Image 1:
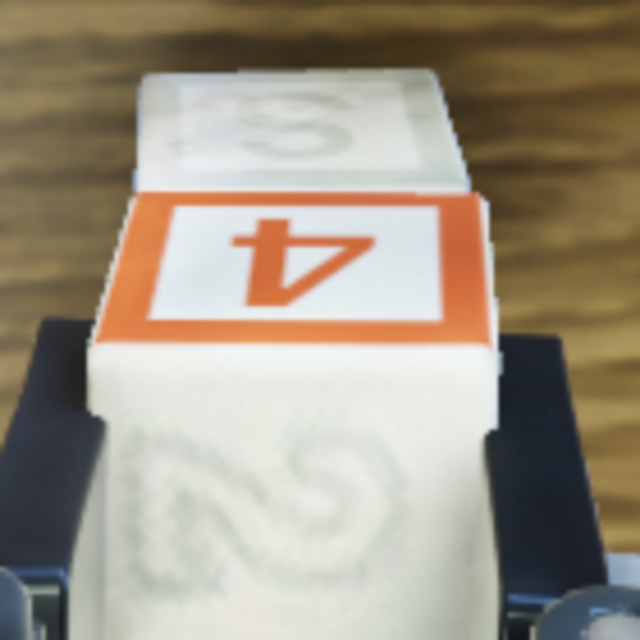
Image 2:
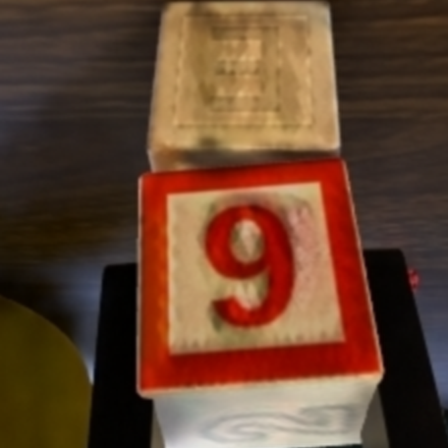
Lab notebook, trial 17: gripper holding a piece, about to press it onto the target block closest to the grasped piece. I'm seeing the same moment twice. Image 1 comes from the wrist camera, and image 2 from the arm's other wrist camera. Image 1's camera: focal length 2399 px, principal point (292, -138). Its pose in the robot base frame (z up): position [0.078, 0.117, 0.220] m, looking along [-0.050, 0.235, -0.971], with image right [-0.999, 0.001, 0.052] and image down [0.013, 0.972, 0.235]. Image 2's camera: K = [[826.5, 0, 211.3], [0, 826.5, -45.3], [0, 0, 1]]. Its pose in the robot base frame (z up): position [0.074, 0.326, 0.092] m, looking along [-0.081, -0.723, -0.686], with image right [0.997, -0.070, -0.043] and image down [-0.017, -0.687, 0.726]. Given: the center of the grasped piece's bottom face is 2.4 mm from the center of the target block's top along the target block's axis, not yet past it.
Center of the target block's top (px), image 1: (304, 345)
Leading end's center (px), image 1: (307, 354)
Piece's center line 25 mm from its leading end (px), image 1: (296, 502)
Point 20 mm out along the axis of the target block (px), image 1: (318, 456)
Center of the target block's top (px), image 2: (245, 196)
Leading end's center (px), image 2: (244, 211)
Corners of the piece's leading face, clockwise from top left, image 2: (137, 168), (344, 153), (335, 247), (160, 260)
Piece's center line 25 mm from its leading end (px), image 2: (258, 384)
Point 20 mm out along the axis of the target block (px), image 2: (243, 328)
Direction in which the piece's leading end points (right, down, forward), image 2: [-0.05, -0.72, 0.70]
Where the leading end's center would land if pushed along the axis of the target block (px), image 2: (244, 197)
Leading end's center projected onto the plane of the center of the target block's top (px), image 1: (305, 342)
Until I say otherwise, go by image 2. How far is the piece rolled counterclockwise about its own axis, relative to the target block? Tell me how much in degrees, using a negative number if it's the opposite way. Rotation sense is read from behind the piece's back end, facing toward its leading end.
0
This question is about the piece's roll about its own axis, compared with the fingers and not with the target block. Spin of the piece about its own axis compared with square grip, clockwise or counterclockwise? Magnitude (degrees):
Counterclockwise, 2°
